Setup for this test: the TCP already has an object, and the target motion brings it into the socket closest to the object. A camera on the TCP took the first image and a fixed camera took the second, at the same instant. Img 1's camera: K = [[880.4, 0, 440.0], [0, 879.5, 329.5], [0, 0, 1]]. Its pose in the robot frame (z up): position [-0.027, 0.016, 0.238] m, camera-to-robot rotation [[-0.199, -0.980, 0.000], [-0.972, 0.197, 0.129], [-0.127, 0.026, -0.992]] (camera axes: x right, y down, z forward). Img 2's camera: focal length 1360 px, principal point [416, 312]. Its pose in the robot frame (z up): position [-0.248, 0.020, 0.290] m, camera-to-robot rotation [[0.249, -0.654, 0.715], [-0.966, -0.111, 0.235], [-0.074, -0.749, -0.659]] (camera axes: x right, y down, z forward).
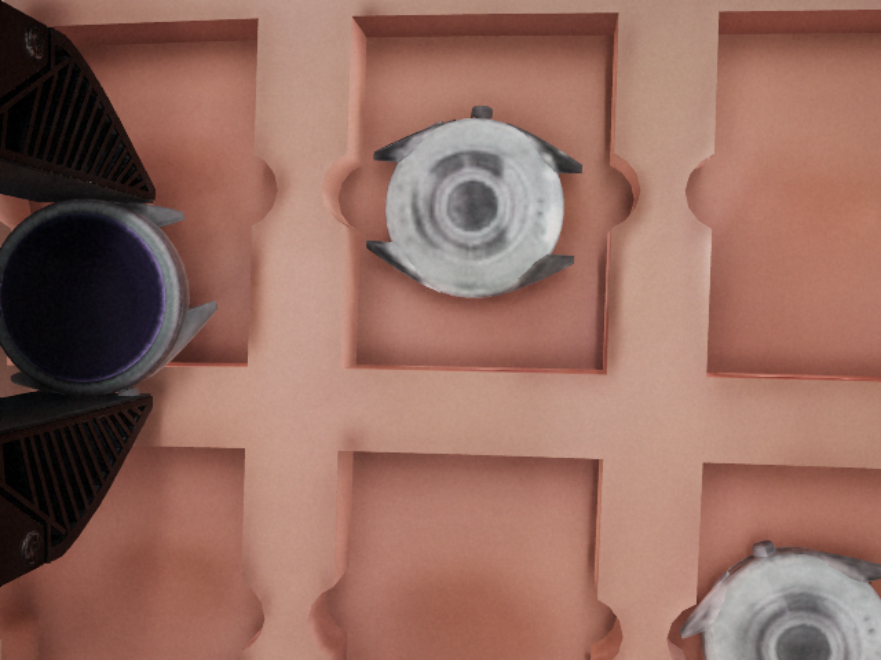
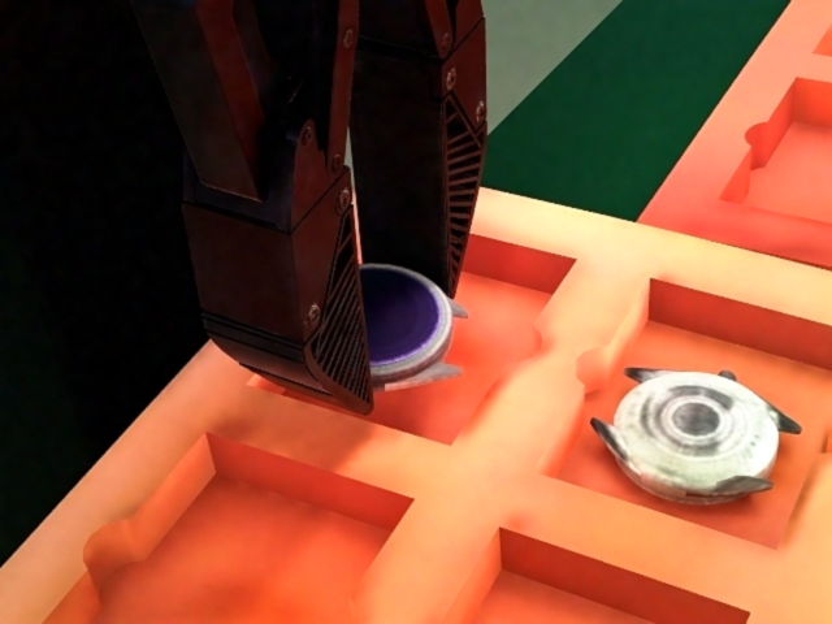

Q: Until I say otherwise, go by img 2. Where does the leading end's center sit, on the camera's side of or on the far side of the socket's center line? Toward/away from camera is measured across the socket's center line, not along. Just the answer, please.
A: Camera's side
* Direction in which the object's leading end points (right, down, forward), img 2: [0.00, 0.73, 0.69]

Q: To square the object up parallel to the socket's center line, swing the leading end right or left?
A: Right

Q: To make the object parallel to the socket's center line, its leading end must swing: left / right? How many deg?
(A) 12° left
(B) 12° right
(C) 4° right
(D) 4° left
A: C
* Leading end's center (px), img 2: [371, 342]
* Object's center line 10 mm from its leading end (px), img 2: [370, 314]

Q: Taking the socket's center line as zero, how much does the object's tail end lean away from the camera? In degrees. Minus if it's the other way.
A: -2

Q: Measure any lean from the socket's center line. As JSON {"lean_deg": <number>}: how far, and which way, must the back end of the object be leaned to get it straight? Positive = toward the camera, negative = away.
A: {"lean_deg": -2}
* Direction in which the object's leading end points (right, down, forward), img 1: [0.05, -0.02, 1.00]
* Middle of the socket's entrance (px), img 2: [419, 319]

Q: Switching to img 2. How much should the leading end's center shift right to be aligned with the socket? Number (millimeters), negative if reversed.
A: +13

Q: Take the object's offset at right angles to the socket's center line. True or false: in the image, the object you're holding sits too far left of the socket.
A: True
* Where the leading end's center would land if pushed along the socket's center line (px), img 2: [375, 375]
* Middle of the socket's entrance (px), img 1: [131, 195]
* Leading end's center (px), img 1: [102, 298]
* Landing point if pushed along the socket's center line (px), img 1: [127, 298]
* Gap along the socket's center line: 12 mm
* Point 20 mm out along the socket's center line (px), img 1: [86, 183]
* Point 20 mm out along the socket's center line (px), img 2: [413, 263]

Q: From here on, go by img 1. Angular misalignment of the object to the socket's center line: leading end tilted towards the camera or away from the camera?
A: Away

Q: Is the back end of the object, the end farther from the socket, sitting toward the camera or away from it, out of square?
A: Toward the camera
